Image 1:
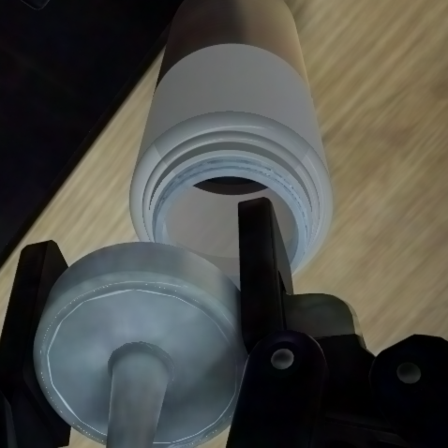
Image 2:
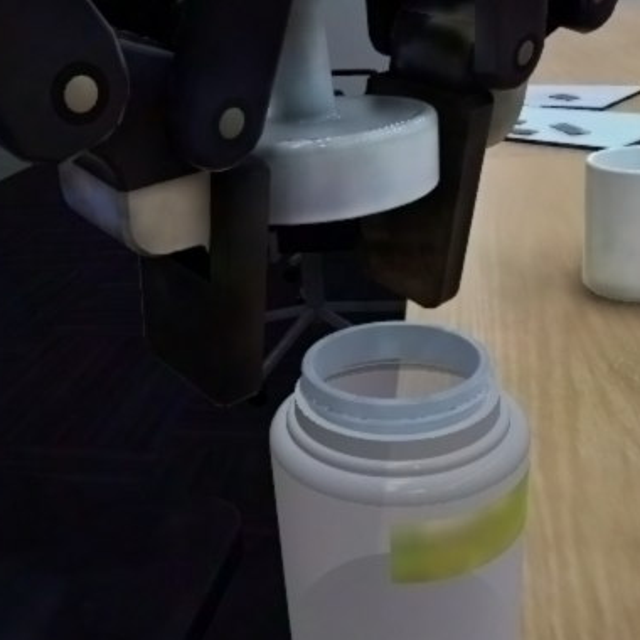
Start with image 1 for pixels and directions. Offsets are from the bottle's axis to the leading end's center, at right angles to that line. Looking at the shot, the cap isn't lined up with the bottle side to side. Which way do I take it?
Right
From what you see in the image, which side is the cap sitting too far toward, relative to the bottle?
The left
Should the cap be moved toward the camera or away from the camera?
toward the camera
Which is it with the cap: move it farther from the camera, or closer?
Move it closer to the camera, 2 mm.
